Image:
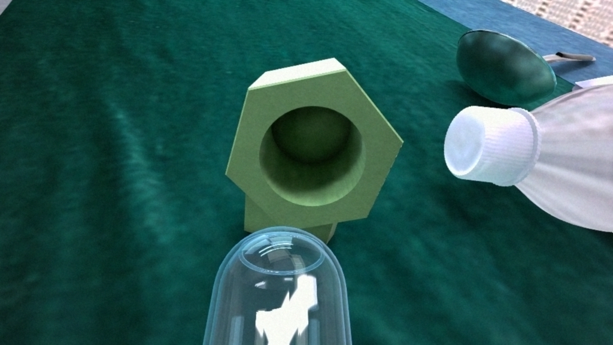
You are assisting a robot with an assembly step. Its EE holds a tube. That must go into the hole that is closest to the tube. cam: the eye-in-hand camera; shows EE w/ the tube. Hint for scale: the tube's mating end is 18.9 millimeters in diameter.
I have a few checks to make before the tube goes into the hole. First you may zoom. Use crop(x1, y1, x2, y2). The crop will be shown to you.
crop(210, 20, 490, 300)
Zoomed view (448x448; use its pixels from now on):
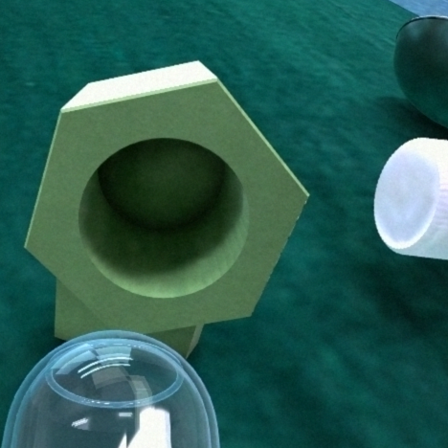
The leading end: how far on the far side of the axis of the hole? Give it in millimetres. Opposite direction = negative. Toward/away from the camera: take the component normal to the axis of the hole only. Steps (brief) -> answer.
Leading end at x=116, y=344, hole at x=163, y=223
Gap along the axis ≈ 20.9 mm
Pushed straight in, it lands at x=126, y=258
Its miss has a component of 37.1 px further from the camera
Scale that way ≈ 6.71 px/mm
Offset = 37.1 / 6.71 = 5.5 mm
So: 5.5
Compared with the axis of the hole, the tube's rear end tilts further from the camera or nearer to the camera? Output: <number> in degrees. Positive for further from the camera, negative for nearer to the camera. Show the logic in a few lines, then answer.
Leading end at x=116, y=344
10 mm back along its center line: x=112, y=443
If it were straight, that would be at x=108, y=413
The difference has a component of 37.8 px further from the camera
At about 8.96 px/mm, that's 37.8 / 8.96 = 4.2 mm
Its rear end leans asin(4.2 / 10) = 25° that way, so its leading end points nearer to the camera
So: 25
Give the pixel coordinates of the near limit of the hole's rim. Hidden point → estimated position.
x=168, y=137
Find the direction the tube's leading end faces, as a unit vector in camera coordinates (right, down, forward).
[-0.01, -0.75, 0.66]
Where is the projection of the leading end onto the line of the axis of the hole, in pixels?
x=167, y=299
